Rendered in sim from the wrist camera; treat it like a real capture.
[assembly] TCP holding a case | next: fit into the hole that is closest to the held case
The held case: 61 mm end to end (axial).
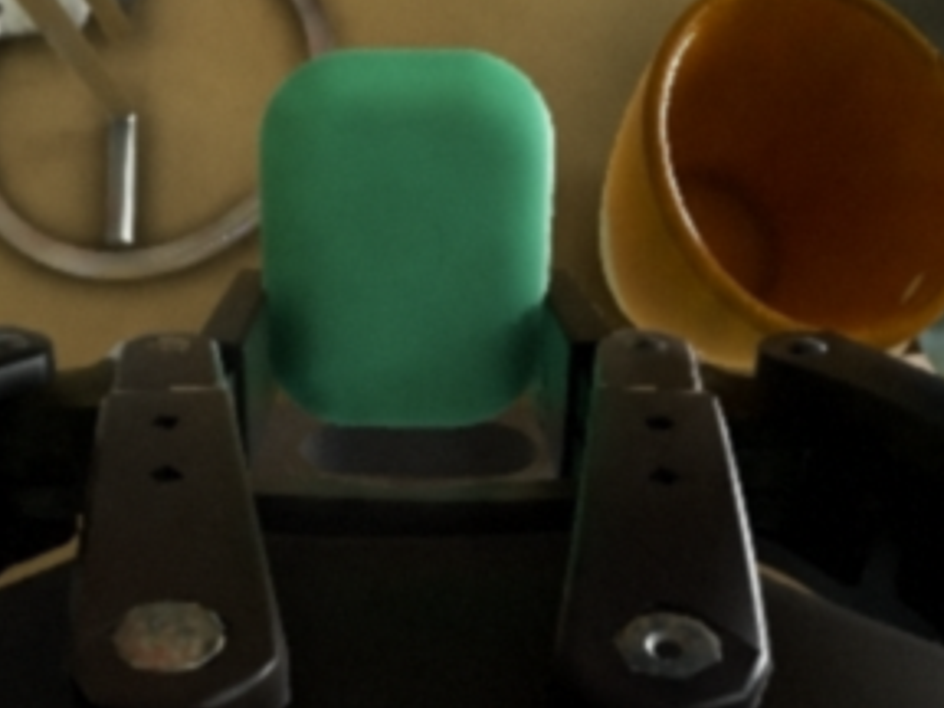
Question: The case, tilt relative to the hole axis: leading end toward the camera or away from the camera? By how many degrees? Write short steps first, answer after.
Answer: If it were straight, the case would be seen about 65° from end-on
It's seen about 62° from end-on
Its back end leans 65 - 62 = 3° toward the camera, so its leading end points away from the camera
Answer: Away, 3 degrees
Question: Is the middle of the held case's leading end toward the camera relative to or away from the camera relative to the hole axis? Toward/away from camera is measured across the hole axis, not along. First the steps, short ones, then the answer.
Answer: Leading end at (402, 418), hole at (419, 448)
Gap along the axis ≈ 18.8 mm
Pushed straight in, it lands at (399, 512)
Its miss has a component of 64.7 px toward the camera
Scale that way ≈ 2.52 px/mm
Offset = 64.7 / 2.52 = 25.7 mm
Answer: Toward
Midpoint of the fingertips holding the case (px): (404, 324)
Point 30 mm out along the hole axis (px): (423, 310)
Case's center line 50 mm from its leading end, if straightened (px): (407, 117)
